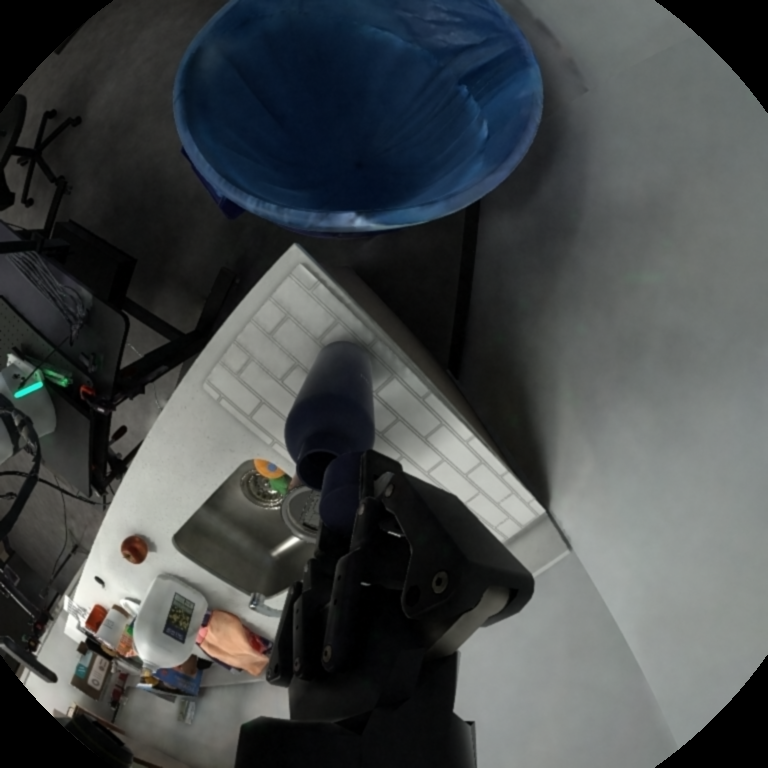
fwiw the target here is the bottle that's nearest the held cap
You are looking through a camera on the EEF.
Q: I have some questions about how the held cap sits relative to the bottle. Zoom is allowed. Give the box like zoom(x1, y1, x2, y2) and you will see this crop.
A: zoom(280, 370, 480, 570)
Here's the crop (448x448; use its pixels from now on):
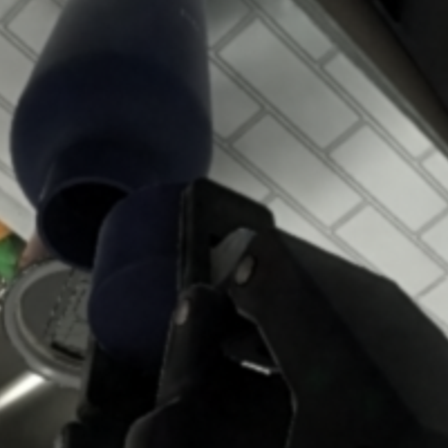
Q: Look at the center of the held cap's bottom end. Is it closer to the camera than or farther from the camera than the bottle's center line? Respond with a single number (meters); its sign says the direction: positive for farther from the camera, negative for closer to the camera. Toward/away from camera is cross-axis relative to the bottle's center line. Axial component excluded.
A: -0.017
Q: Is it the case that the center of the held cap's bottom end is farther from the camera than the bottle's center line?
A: no
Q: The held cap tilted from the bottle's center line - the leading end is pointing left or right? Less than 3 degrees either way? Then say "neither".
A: neither
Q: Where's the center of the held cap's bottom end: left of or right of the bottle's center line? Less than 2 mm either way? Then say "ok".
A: right
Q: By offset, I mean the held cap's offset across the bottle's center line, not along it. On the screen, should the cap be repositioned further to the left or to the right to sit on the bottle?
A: It should be repositioned further to the left.
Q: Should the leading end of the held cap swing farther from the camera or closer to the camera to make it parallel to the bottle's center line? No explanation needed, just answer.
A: farther
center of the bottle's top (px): (96, 227)
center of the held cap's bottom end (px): (182, 245)
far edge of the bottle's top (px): (93, 274)
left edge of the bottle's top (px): (34, 220)
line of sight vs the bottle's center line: 38 degrees
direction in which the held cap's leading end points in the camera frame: [-0.03, -0.42, 0.91]
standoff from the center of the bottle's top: 0.026 m
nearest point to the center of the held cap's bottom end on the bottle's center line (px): (86, 284)
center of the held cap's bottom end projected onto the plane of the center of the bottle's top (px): (182, 190)
